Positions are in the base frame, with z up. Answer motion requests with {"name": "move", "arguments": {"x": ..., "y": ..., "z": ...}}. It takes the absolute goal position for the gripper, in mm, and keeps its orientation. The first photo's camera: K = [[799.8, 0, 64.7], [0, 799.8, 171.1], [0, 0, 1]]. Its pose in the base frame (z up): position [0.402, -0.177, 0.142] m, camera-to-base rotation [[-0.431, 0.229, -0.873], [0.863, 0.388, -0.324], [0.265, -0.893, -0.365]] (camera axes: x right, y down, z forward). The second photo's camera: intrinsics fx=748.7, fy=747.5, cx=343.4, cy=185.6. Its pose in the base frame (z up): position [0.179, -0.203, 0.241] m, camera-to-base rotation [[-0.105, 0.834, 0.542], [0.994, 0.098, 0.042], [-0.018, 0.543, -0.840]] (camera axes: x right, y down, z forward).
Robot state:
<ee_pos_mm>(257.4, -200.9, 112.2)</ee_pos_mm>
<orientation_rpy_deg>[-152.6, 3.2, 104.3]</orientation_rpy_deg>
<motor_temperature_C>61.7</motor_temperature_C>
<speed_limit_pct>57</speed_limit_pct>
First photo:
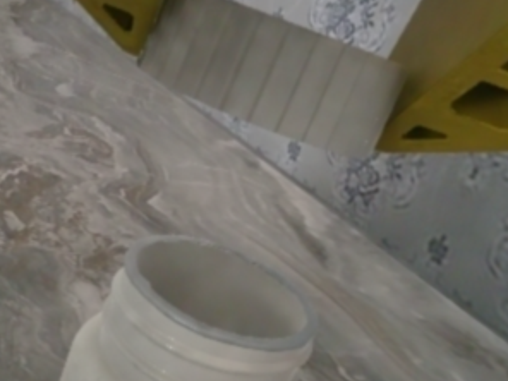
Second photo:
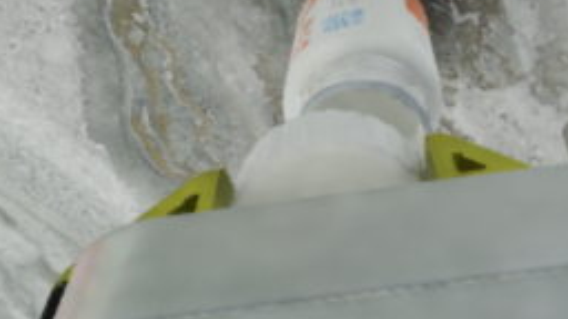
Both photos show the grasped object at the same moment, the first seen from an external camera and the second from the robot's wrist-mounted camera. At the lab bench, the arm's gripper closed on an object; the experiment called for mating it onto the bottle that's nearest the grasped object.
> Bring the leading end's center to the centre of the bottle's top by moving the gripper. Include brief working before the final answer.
Now at (257.4, -200.9, 112.2)
Move by (3.1, 6.7, -30.9)
x: 257.4 + 3.1 = 260.5
y: -200.9 + 6.7 = -194.2
z: 112.2 - 30.9 = 81.3
Final answer: {"name": "move", "arguments": {"x": 260.5, "y": -194.2, "z": 81.3}}
